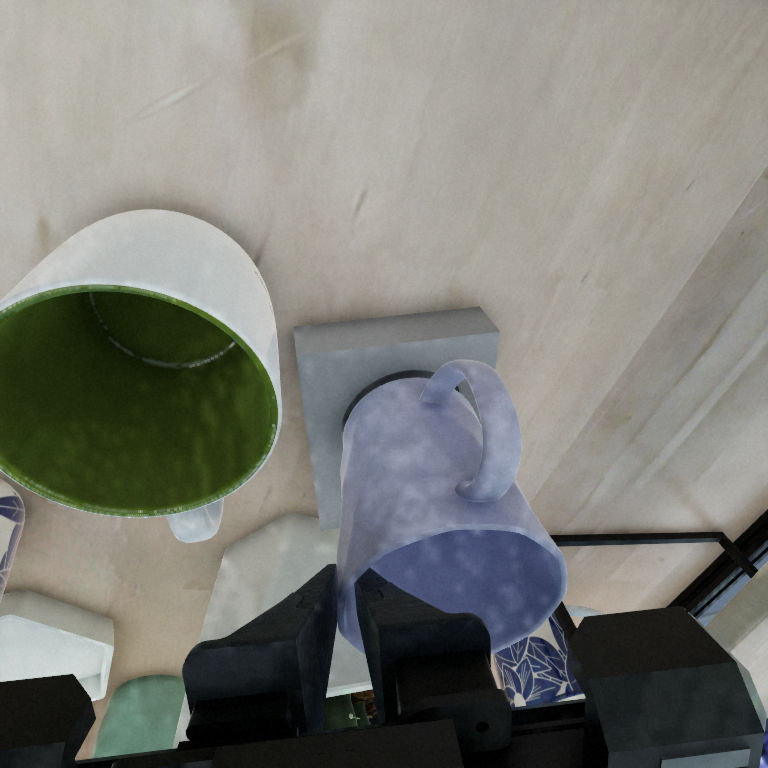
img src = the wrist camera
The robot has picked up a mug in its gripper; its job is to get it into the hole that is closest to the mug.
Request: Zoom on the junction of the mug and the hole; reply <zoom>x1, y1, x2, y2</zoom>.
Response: <zoom>200, 240, 620, 660</zoom>
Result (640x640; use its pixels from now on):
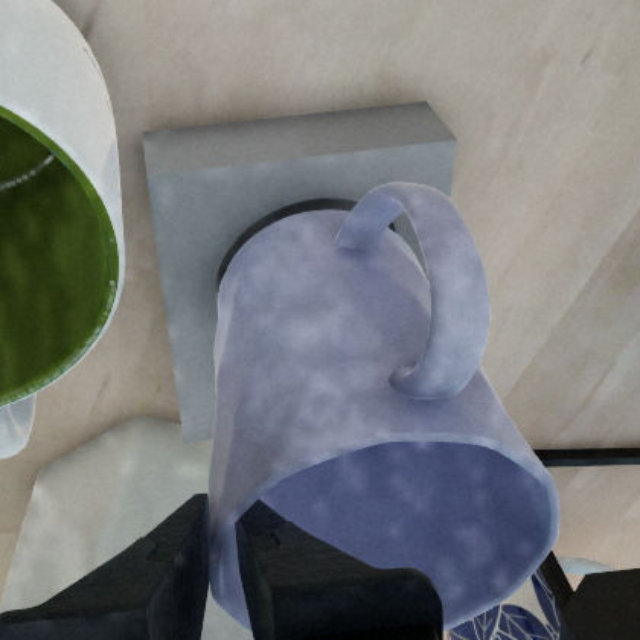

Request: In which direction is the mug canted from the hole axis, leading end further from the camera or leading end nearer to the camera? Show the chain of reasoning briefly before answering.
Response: If it were straight, the mug would be seen about 42° from end-on
It's seen about 40° from end-on
Its back end leans 42 - 40 = 2° nearer to the camera, so its leading end points further from the camera
So: further

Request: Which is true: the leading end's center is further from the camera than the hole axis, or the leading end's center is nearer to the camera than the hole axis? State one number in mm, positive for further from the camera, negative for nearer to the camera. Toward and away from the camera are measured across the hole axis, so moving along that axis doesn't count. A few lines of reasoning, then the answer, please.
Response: Leading end at (318, 291), hole at (313, 281)
Gap along the axis ≈ 12.8 mm
Pushed straight in, it lands at (310, 269)
Its miss has a component of 12.9 px nearer to the camera
Scale that way ≈ 2.08 px/mm
Offset = 12.9 / 2.08 = 6.2 mm
So: -6.2

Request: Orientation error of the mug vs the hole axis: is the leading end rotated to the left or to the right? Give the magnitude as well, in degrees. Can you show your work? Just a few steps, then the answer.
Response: Leading end at (318, 291)
50 mm back along its center line: (346, 398)
If it were straight, that would be at (358, 399)
The difference has a component of 11.3 px to the left
At about 3.41 px/mm, that's 11.3 / 3.41 = 3.3 mm
Its back end leans asin(3.3 / 50) = 4° that way, so its leading end points to the right
So: right, 4°

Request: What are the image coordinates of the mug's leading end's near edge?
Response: (290, 215)

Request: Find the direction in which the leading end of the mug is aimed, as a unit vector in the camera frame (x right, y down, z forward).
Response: [-0.12, -0.55, 0.83]

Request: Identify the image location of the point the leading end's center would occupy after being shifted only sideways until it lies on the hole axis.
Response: (322, 304)
